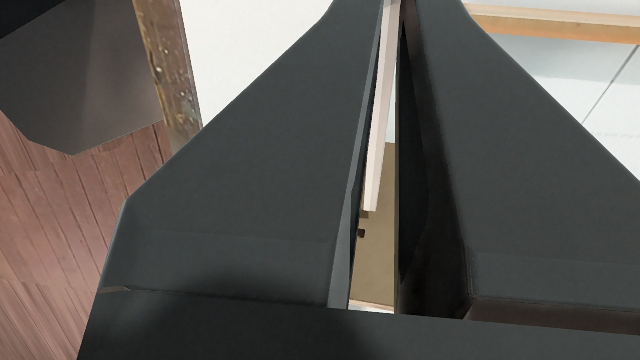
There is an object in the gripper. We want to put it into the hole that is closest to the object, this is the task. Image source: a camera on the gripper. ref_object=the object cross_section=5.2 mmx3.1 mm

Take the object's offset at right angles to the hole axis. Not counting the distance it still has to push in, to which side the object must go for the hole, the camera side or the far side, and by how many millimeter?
To the camera side, 8 mm.
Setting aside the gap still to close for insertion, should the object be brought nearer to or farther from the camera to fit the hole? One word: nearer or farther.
nearer
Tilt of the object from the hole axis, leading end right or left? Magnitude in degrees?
Right, 1°
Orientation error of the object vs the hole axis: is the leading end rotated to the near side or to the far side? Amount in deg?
Near side, 3°
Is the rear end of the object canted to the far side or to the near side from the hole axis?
Far side
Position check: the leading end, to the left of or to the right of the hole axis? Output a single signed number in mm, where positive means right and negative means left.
4
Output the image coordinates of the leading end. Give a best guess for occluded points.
(369, 207)
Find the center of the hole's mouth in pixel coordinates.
(357, 232)
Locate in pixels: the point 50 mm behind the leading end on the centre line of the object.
(375, 154)
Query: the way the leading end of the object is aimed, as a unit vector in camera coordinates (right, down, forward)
[0.05, 0.41, 0.91]
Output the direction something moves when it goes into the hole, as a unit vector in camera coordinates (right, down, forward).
[0.05, 0.36, 0.93]
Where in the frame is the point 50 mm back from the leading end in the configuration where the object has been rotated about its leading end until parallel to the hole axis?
(376, 161)
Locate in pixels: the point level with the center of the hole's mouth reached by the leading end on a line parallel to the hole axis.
(368, 217)
